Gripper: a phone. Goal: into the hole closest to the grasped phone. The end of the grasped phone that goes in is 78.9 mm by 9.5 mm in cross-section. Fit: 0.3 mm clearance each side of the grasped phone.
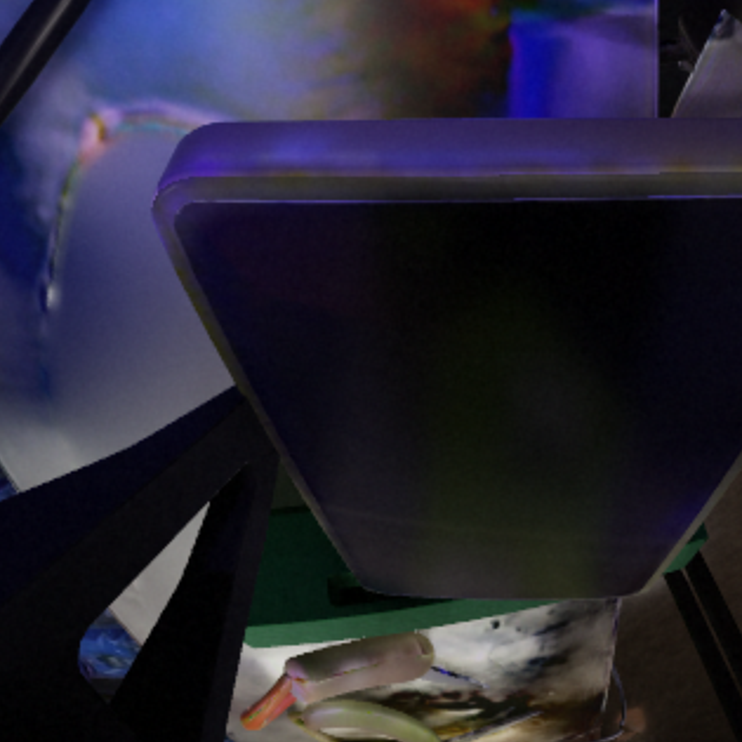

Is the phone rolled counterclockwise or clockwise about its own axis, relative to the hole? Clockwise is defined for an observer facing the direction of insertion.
clockwise

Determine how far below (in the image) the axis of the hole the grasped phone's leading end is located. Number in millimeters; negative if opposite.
5.0

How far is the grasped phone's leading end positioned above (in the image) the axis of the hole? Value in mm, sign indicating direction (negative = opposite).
-5.0
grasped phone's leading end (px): (504,585)
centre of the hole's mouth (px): (464,570)
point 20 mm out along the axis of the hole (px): (461,551)

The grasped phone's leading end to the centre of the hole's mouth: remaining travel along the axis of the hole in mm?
Hard to tell at this size: roughly 0 to 16 mm. A closer look would help.
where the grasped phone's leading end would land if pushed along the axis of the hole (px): (504,586)
